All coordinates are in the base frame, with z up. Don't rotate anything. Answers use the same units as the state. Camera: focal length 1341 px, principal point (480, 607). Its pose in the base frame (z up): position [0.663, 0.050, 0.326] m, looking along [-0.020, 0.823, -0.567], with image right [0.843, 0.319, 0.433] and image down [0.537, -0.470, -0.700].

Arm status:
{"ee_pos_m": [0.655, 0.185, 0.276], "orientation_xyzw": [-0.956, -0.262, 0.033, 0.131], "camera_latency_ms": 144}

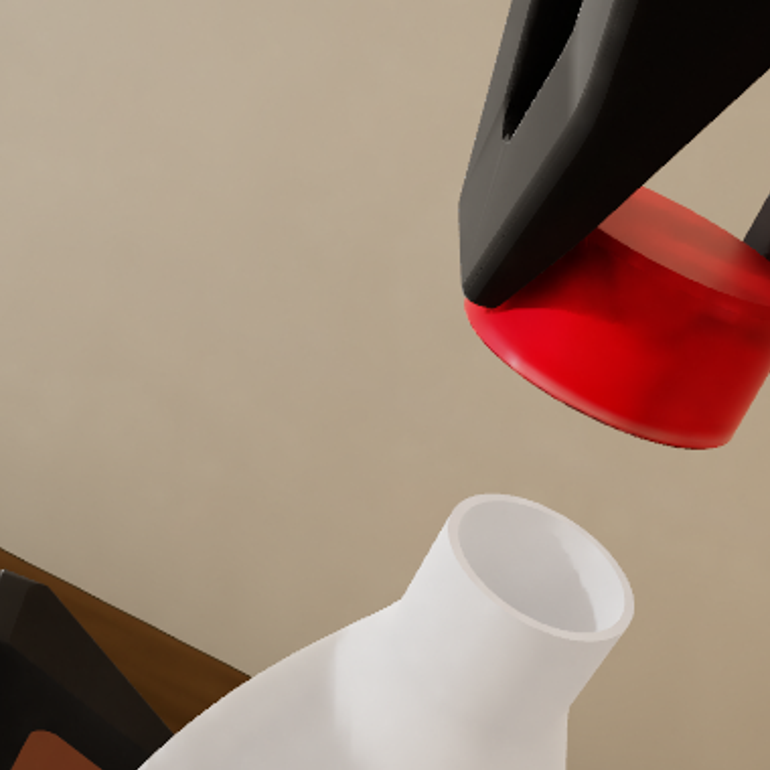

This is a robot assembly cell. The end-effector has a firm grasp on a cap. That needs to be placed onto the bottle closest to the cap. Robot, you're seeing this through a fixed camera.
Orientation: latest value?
[-0.956, -0.262, 0.033, 0.131]

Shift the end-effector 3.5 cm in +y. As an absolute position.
[0.655, 0.220, 0.276]
